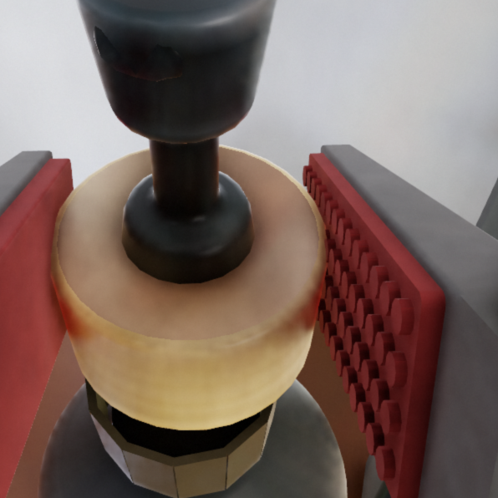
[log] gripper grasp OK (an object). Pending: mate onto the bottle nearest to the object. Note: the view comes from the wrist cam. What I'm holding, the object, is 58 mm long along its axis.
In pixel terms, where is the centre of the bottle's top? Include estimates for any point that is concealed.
(181, 369)

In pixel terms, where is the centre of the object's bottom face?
(192, 326)

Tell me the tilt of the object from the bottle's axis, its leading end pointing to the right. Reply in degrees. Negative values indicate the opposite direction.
0

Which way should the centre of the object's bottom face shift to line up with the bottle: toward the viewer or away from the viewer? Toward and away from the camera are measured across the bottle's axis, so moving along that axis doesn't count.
toward

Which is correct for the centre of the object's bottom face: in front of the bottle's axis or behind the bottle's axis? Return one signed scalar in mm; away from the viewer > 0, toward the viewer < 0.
5.1

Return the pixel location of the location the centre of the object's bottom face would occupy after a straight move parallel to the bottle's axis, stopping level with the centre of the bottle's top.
(192, 339)

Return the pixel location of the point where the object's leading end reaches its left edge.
(73, 334)

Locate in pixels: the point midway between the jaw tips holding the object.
(188, 224)

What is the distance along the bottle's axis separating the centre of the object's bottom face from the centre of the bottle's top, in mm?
4.5 mm

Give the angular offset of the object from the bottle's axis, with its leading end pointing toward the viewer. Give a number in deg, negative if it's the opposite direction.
6

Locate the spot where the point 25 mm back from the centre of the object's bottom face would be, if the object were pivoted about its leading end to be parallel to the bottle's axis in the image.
(187, 231)

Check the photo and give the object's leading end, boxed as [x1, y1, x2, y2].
[74, 238, 309, 434]

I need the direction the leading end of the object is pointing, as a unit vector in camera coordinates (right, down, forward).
[0.01, 0.59, 0.81]

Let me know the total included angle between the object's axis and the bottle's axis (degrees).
6°
